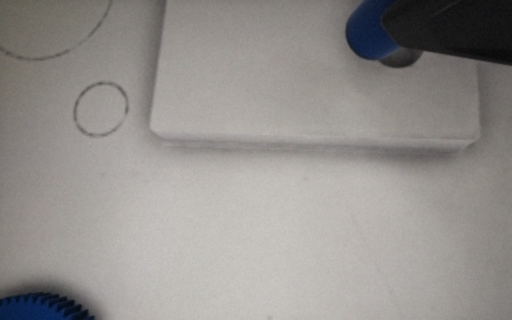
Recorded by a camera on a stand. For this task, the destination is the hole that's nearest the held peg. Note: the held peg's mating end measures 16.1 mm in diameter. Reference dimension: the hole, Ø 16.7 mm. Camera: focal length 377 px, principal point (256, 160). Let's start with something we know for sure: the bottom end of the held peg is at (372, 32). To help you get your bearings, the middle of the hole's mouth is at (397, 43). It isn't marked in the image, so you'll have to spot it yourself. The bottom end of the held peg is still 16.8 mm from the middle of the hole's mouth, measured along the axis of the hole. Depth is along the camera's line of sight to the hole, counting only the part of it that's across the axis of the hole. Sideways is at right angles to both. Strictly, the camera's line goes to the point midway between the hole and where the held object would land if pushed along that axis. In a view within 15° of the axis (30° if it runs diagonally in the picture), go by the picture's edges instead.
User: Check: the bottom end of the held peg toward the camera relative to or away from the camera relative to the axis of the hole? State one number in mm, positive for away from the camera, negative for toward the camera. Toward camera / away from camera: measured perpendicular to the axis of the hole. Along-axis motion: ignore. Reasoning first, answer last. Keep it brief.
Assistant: Bottom at (372, 32), hole at (397, 43)
Gap along the axis ≈ 16.8 mm
Pushed straight in, it lands at (364, 60)
Its miss has a component of 25.5 px toward the camera
Scale that way ≈ 2.84 px/mm
Offset = 25.5 / 2.84 = 9.0 mm
Answer: -9.0
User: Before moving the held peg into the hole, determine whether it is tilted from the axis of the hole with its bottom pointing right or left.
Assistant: Left
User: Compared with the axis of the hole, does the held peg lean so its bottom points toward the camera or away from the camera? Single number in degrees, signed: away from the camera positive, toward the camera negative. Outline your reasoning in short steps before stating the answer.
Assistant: Bottom at (372, 32)
10 mm back along its center line: (387, 19)
If it were straight, that would be at (378, 11)
The difference has a component of 4.4 px toward the camera
At about 3.54 px/mm, that's 4.4 / 3.54 = 1.2 mm
Its top leans asin(1.2 / 10) = 7° that way, so its bottom points away from the camera
Answer: +7
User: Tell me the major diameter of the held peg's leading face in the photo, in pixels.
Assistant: 57 px
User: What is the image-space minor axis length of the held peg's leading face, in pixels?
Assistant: 54 px
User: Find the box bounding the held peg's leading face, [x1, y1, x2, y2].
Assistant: [344, 4, 399, 60]
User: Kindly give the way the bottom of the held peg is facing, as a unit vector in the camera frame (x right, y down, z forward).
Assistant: [-0.09, 0.00, 1.00]
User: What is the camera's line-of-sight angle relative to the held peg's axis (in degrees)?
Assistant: 28°
